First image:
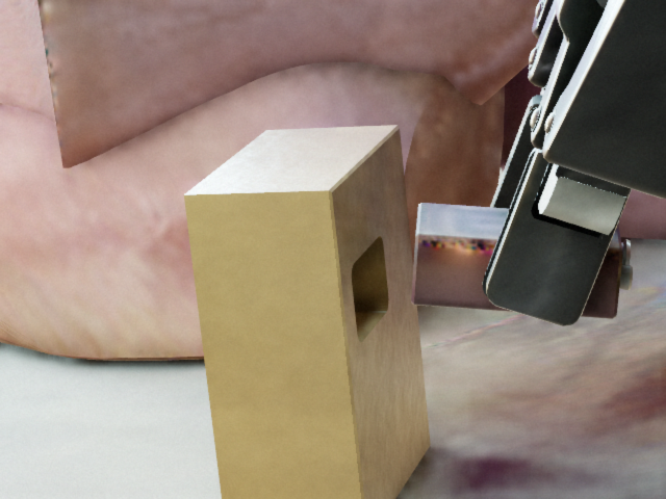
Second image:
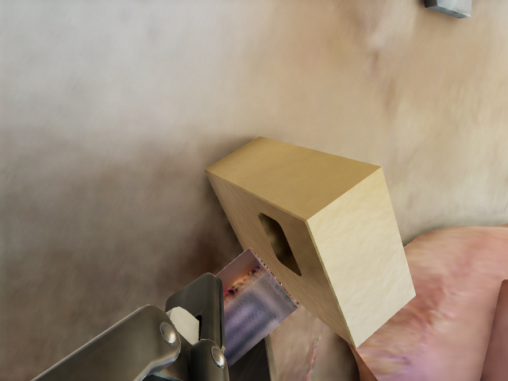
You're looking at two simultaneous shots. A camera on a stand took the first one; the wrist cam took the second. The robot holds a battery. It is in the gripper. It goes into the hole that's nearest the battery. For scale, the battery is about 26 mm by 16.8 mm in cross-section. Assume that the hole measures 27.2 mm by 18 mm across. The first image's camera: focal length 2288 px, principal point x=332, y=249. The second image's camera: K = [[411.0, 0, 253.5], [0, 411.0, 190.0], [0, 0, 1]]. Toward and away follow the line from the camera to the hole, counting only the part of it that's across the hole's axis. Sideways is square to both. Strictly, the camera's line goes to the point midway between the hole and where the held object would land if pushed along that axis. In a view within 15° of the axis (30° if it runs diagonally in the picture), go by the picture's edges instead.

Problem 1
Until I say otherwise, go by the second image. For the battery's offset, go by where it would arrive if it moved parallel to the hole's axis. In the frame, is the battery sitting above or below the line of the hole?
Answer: Below
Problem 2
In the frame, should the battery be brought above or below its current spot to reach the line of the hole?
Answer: Above
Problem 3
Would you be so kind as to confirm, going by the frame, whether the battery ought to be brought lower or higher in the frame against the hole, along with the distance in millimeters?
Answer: Higher, 8.9 mm
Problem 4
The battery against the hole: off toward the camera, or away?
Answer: toward the camera
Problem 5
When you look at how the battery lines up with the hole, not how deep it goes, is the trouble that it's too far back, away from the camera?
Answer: No
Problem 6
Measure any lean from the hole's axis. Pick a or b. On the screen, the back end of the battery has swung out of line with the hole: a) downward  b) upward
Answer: a
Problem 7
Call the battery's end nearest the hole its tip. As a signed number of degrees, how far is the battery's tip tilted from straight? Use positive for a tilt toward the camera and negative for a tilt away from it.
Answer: +15°
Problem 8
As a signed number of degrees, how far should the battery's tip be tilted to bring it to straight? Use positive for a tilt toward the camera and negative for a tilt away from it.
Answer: -15°
